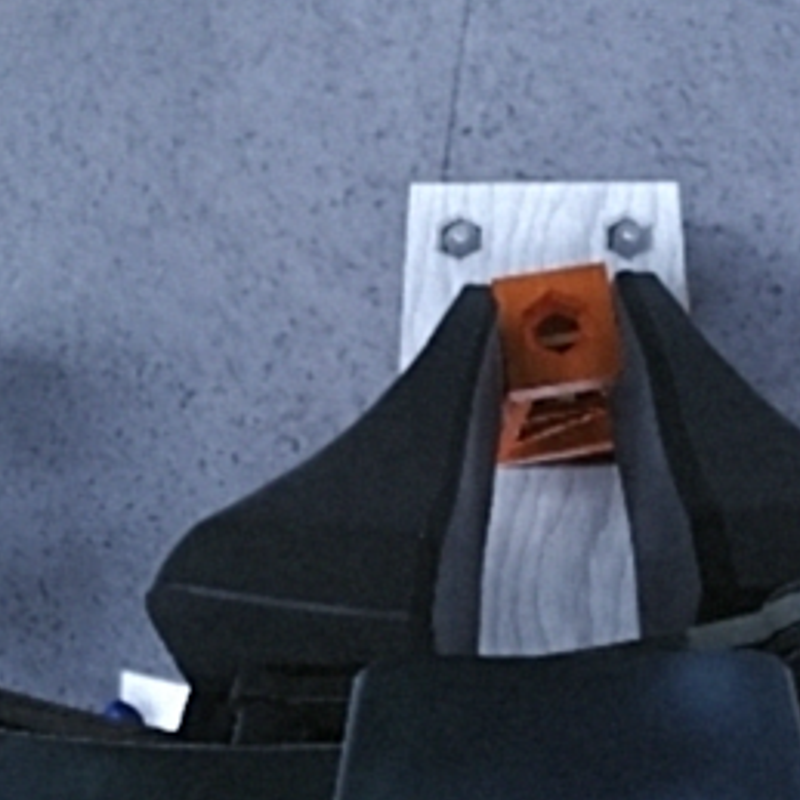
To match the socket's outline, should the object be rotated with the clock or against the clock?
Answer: with
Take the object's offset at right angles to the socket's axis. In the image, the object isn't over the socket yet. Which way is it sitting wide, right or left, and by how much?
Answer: Right, 2.0 mm
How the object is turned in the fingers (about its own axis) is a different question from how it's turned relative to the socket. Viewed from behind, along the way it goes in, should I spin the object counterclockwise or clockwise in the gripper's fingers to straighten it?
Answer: clockwise
